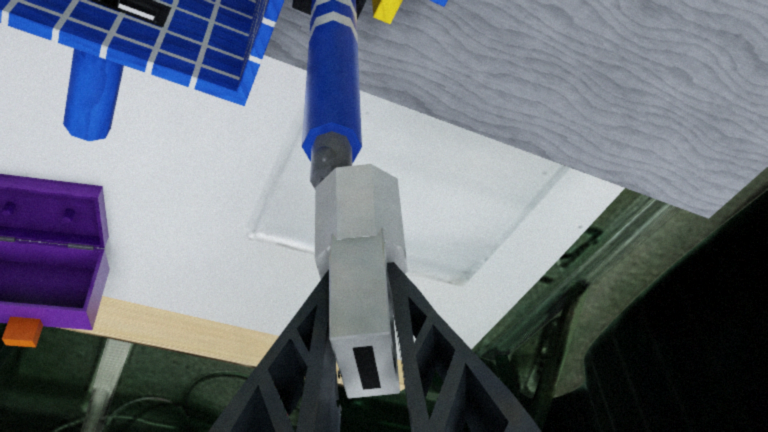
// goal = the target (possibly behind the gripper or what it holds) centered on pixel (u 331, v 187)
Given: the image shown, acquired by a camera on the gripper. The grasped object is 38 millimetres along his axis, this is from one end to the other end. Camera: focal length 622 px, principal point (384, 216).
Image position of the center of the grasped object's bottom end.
(358, 193)
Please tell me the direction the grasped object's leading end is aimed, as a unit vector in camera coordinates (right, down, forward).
[-0.06, -0.75, 0.66]
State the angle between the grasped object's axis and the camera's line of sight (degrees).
46
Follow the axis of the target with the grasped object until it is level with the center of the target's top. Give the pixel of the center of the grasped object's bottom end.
(358, 186)
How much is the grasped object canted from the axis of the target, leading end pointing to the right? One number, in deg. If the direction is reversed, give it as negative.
-1
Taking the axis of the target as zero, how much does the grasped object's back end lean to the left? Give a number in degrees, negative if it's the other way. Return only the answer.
-1
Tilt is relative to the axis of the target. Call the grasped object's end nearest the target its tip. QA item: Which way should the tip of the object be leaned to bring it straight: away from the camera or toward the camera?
The tip should be leaned 4° away from the camera.
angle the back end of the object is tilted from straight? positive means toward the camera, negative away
-4°
